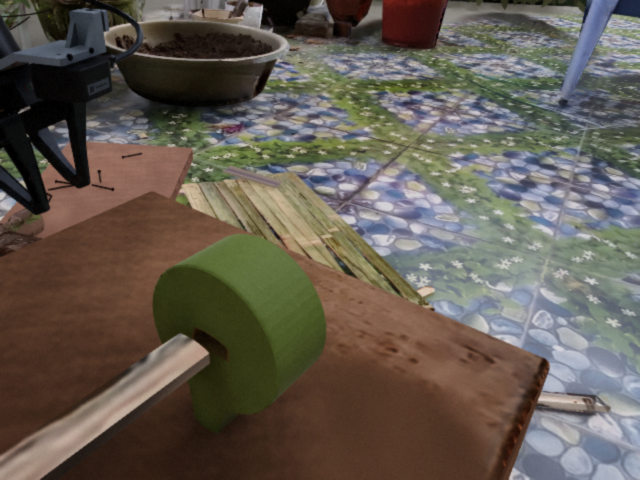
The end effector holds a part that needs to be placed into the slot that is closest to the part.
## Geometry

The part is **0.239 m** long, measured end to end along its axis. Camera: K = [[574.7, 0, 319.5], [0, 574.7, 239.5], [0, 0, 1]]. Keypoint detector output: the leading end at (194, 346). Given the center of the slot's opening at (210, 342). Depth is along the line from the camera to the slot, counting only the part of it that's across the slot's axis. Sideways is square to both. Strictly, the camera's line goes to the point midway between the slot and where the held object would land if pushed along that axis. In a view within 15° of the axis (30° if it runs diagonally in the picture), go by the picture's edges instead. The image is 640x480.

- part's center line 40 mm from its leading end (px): (78, 429)
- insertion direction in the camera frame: [0.56, -0.38, 0.74]
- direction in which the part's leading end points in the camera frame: [0.57, -0.38, 0.73]
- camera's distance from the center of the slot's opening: 17.7 cm
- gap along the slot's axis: 2 mm
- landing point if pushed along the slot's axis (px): (199, 342)
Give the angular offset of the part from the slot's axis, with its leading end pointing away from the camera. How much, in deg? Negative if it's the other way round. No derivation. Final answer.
-0.6
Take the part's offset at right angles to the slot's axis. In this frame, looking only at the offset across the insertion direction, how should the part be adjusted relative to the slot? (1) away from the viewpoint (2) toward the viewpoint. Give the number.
2
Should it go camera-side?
Yes.
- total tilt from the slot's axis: 0.6 degrees
